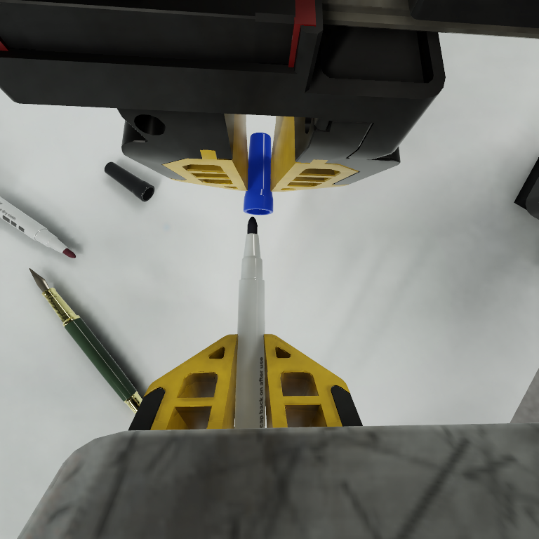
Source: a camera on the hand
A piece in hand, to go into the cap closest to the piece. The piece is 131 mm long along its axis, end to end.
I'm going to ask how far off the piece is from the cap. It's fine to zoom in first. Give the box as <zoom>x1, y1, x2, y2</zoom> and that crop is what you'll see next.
<zoom>200, 180, 300, 280</zoom>
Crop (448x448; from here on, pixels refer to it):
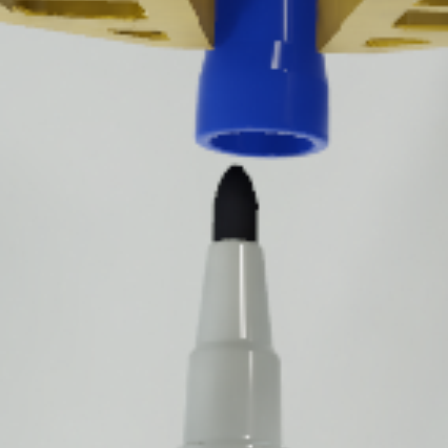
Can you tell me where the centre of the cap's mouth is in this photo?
(261, 144)
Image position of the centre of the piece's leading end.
(236, 165)
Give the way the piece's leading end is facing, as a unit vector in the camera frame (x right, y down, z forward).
[0.00, -0.98, 0.17]
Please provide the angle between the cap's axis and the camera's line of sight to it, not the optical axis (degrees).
77°
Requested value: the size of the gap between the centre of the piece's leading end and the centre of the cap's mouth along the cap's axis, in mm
2.8 mm
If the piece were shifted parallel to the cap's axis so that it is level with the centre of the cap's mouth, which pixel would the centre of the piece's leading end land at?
(236, 138)
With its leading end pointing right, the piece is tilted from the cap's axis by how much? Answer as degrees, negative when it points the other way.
-1
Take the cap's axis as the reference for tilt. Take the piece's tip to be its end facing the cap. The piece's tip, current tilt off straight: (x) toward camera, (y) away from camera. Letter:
y
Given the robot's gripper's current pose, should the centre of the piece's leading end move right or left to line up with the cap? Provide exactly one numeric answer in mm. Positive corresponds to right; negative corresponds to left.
+2.5
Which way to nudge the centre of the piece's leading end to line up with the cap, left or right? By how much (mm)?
right, 2.5 mm
